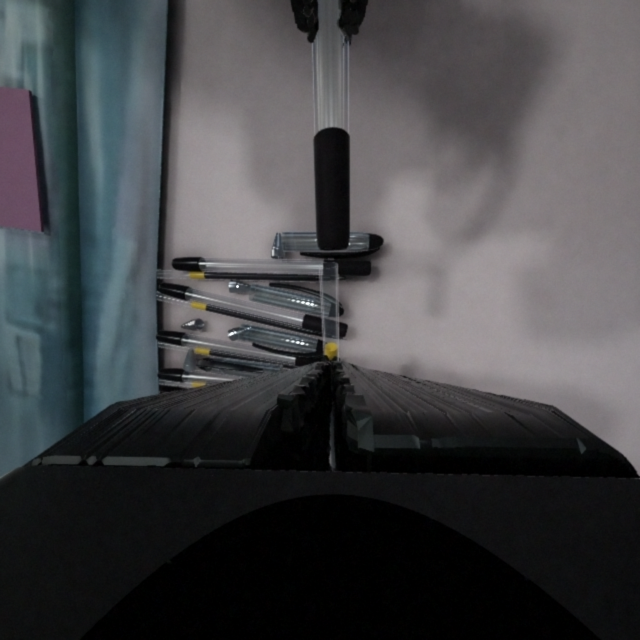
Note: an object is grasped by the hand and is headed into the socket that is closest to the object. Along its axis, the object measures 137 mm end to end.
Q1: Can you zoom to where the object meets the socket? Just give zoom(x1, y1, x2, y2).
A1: zoom(240, 220, 400, 380)
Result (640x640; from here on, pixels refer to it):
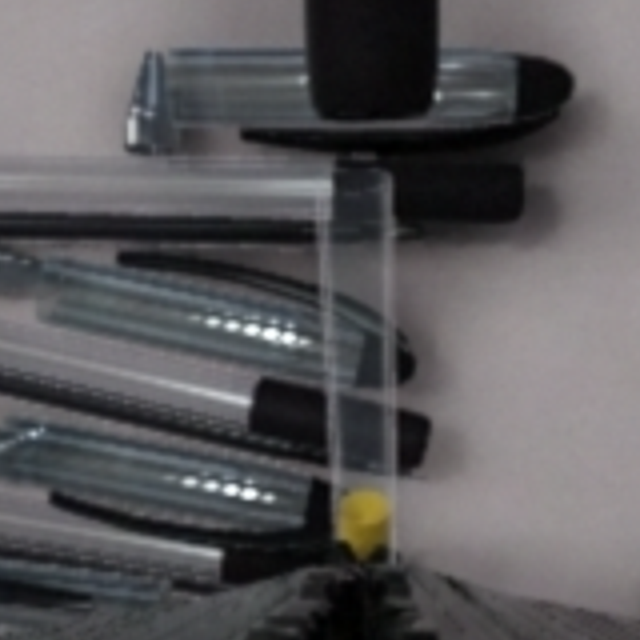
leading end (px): [353, 179]
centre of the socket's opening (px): [372, 115]
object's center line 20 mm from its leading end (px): [361, 407]
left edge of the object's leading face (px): [315, 181]
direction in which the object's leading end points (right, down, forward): [-0.05, -0.83, -0.55]
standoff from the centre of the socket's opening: 4.5 mm
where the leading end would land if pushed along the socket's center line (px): [351, 116]

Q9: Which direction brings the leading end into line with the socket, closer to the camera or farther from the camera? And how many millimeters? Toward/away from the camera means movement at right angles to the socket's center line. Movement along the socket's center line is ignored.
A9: Unclear from this view: probably between 14.0 mm closer and 8.0 mm farther. A closer look or another angle would help.

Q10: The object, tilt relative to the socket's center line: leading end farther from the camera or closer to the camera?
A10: closer

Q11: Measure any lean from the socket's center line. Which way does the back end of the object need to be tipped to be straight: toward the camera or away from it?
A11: The back end needs to be tipped toward the camera.

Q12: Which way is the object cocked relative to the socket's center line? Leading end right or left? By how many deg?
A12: 0°
